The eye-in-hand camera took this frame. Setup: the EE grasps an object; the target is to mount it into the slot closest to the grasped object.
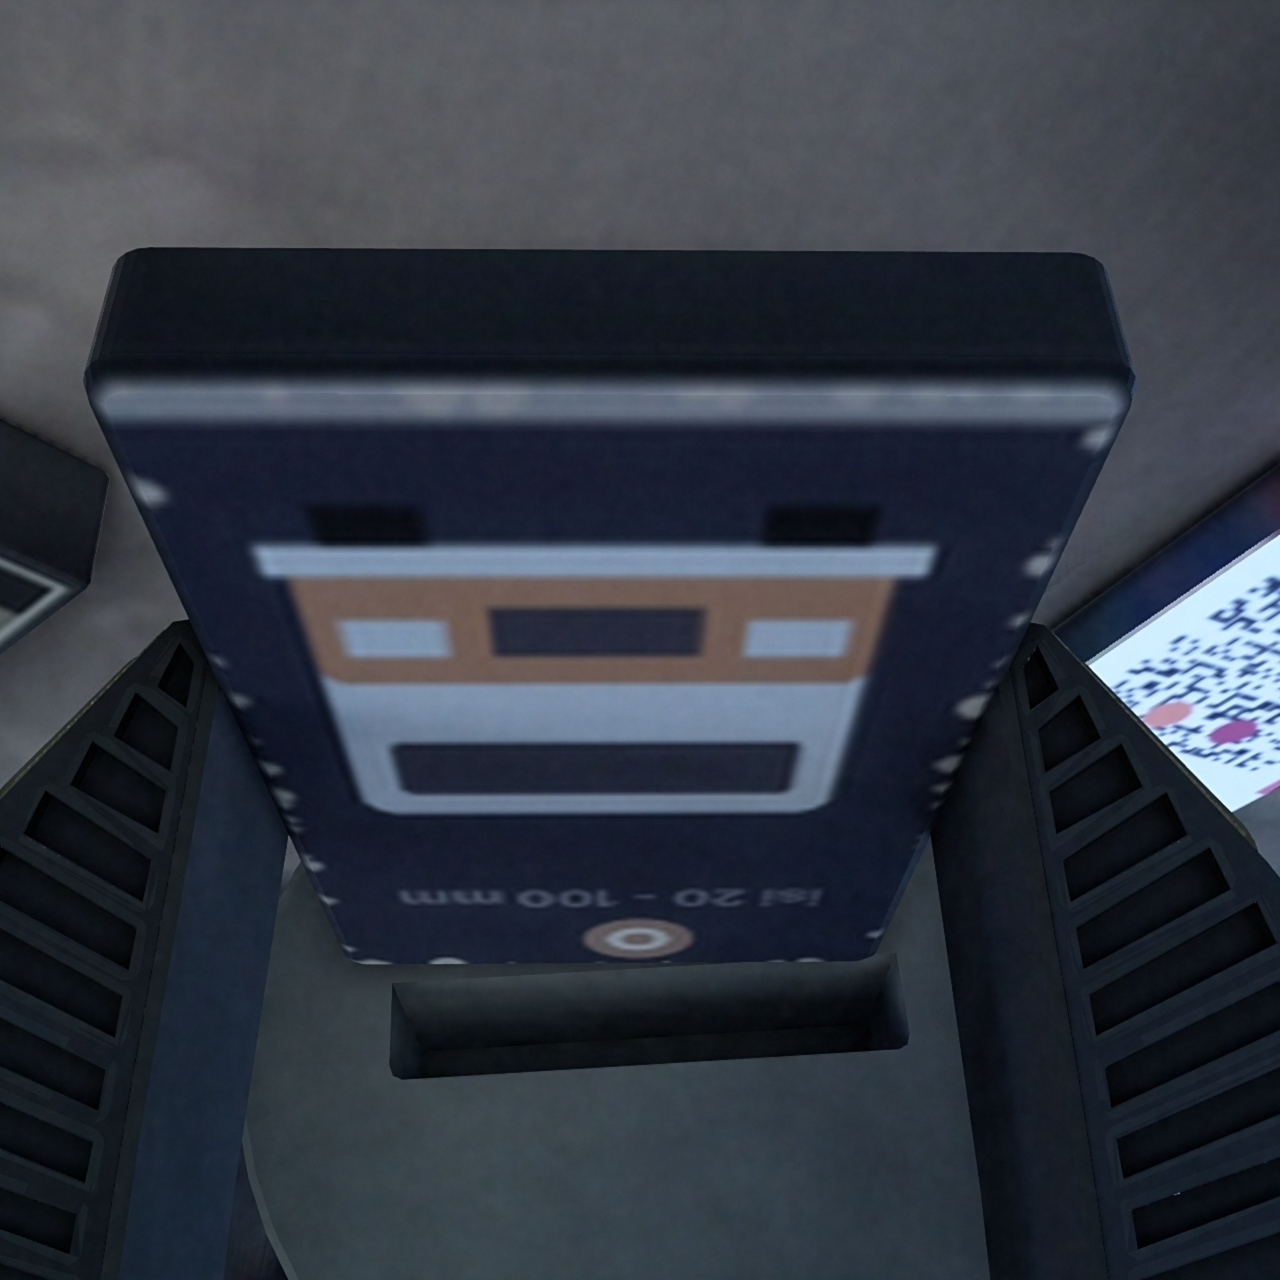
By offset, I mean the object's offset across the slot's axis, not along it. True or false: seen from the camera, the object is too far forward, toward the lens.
False
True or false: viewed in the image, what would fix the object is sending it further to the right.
True
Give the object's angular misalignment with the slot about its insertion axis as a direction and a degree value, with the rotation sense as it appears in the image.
clockwise 3 deg
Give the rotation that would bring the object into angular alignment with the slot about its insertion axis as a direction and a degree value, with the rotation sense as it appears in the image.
anticlockwise 3 deg
